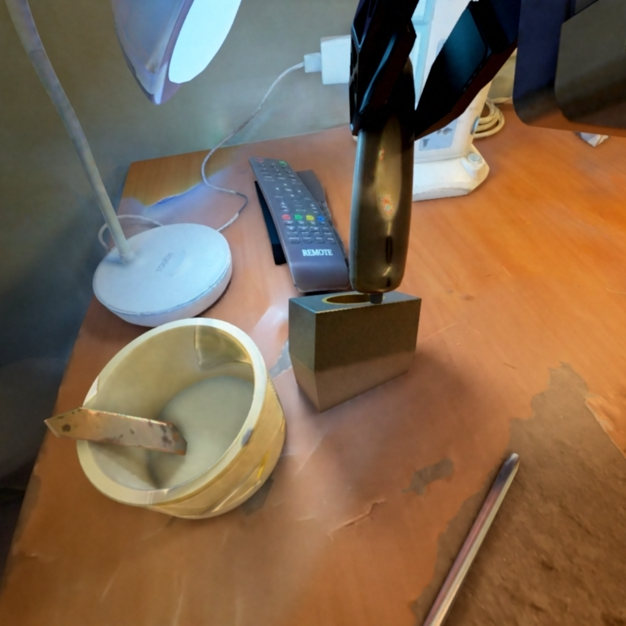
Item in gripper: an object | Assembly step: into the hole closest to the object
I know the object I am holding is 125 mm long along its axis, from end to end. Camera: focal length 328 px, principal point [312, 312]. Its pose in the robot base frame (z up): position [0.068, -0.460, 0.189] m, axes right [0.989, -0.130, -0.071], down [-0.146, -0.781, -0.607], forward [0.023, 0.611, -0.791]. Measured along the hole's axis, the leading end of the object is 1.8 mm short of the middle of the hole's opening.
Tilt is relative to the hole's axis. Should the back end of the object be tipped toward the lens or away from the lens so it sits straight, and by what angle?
Away from the lens, 2°
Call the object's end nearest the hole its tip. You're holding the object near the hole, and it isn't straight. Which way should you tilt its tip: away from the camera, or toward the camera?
toward
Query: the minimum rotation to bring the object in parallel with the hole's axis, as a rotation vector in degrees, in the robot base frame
[-1, 1, 0]
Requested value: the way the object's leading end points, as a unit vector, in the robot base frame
[-0.14, -0.56, -0.82]
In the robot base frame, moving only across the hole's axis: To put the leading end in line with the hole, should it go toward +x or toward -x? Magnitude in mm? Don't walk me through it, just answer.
9 mm -x
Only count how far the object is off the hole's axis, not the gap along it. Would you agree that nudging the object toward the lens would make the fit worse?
Yes
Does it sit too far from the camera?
No.
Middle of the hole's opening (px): [354, 298]
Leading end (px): [375, 302]
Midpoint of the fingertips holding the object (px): [382, 135]
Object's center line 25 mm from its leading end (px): [378, 258]
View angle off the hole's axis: 76°
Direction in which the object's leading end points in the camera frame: [-0.01, 0.95, 0.31]
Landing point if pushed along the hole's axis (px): [375, 305]
